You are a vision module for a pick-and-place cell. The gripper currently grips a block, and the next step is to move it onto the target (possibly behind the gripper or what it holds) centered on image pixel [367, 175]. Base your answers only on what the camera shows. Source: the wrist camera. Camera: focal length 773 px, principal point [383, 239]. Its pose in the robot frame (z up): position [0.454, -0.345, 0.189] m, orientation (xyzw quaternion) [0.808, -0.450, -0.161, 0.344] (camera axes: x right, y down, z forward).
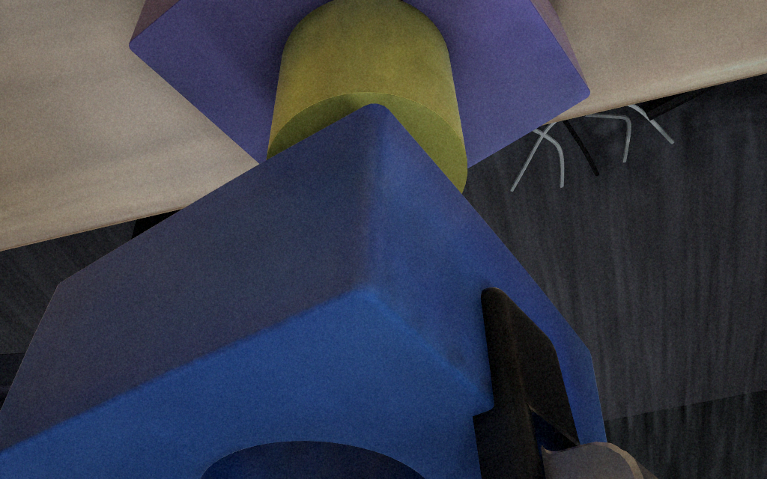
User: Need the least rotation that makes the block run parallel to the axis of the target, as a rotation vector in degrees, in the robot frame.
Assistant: [4, 2, 0]
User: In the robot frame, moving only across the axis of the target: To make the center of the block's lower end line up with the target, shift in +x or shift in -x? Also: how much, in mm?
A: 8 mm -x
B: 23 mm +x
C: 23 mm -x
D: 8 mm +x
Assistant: B
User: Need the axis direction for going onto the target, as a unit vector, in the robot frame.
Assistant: [0.00, 0.00, -1.00]
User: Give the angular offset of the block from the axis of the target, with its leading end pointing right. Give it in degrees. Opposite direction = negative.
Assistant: 5
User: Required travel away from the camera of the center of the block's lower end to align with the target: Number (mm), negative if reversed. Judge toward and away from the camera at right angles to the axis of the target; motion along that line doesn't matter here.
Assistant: -22
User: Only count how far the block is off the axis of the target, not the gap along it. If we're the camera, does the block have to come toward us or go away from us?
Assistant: toward us
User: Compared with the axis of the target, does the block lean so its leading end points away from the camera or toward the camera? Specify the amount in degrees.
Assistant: 0 degrees
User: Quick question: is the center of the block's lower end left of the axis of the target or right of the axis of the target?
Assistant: left
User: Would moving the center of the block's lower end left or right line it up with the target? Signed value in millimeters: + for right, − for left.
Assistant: 7
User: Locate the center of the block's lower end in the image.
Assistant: [334, 321]
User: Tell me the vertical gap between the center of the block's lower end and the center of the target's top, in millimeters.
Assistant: 17
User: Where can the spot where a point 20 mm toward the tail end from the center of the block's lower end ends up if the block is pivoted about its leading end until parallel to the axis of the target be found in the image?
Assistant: [335, 410]
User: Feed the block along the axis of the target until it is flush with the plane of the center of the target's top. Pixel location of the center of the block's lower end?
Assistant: [334, 257]
